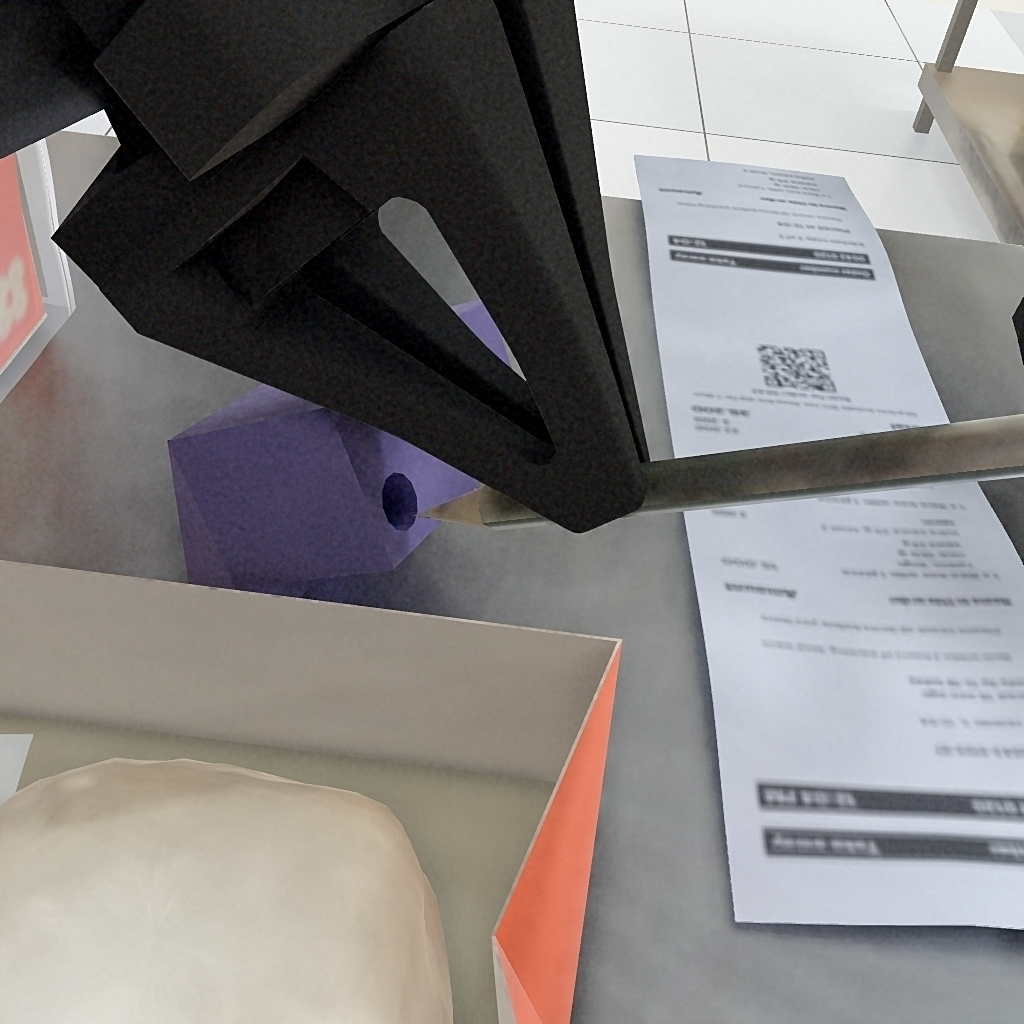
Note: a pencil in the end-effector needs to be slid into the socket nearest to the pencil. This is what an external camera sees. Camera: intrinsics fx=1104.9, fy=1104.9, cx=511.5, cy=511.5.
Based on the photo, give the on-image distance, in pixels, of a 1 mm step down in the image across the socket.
5.6
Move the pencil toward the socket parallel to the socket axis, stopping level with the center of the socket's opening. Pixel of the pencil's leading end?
(408, 516)
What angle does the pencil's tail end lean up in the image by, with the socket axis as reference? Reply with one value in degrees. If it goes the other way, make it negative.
-1.2
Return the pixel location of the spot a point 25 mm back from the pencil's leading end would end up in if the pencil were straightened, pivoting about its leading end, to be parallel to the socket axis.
(534, 498)
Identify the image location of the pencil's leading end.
(413, 515)
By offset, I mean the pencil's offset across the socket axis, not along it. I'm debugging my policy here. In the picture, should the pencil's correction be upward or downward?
Upward
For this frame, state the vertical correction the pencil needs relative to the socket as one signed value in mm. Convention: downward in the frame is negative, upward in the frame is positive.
+2.8 mm
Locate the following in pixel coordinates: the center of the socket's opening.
(400, 501)
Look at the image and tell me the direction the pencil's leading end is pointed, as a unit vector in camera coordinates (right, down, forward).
[-0.86, 0.10, 0.50]
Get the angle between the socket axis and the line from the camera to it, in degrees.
54.0
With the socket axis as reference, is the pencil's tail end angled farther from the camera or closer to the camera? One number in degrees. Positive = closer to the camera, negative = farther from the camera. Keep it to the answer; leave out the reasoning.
-0.3
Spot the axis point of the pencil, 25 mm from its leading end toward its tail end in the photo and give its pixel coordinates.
(535, 501)
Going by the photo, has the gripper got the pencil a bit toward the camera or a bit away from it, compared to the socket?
A bit away from the camera, 1.9 mm.
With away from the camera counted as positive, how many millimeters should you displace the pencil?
-1.9 mm
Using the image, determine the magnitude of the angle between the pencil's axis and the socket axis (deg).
1.2
